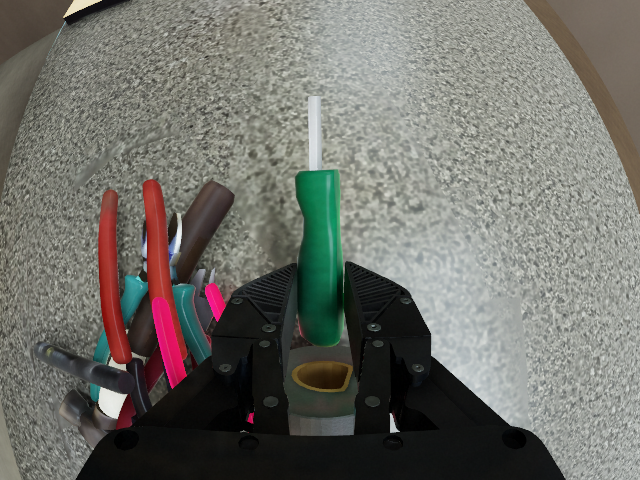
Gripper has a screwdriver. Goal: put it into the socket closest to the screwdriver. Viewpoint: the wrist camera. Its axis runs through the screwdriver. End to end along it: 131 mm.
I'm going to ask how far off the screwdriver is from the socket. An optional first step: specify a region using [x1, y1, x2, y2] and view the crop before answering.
[200, 190, 450, 440]
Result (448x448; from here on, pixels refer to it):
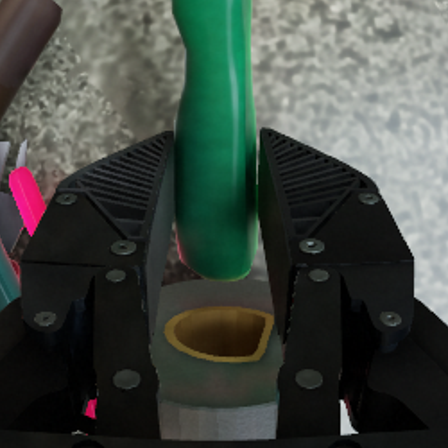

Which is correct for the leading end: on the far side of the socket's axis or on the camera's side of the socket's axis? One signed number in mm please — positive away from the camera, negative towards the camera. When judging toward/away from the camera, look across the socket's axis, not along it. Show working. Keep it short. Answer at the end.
Leading end at [222, 272], socket at [223, 331]
Gap along the axis ≈ 11.7 mm
Pushed straight in, it lands at [222, 304]
Its miss has a component of 27.3 px away from the camera
Scale that way ≈ 1.63 px/mm
Offset = 27.3 / 1.63 = 16.7 mm
Answer: 16.7
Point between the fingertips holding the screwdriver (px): [216, 169]
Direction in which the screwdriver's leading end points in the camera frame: [0.03, 0.97, 0.24]
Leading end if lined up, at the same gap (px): [223, 298]
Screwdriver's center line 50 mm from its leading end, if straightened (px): [220, 118]
